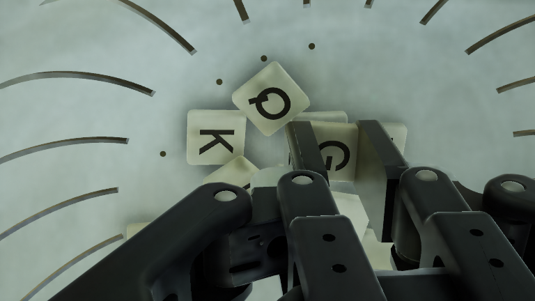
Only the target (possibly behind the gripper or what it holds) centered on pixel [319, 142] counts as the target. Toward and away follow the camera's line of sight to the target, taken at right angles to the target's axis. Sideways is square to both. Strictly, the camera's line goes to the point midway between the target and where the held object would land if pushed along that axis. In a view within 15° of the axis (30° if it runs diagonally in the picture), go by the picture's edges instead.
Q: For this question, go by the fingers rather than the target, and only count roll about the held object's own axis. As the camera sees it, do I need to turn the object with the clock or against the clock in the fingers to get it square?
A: against

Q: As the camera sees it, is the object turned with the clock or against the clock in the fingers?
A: with

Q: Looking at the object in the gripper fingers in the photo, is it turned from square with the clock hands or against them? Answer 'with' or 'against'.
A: with

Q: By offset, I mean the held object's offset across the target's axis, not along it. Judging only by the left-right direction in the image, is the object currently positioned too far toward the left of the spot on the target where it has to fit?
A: No

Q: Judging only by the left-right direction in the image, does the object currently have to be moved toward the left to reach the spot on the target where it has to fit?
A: Yes

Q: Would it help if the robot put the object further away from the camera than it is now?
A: Yes

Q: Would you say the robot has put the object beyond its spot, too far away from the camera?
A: No

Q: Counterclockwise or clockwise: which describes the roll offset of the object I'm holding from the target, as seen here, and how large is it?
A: Clockwise, 7°.

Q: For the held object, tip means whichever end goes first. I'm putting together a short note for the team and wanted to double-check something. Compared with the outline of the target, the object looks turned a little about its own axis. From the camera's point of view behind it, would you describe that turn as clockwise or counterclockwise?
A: Clockwise
